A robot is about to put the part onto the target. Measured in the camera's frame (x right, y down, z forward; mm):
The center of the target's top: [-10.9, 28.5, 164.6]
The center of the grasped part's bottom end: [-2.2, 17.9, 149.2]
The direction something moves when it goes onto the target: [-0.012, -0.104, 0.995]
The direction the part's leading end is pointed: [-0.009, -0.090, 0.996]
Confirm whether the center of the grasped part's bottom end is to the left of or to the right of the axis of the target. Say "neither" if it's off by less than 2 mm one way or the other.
right
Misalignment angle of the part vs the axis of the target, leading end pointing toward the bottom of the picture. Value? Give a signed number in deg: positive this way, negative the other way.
1
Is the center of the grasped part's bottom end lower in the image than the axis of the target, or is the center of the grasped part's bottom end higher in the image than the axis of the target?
higher
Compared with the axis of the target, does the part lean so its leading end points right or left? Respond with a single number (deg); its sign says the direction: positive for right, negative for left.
0
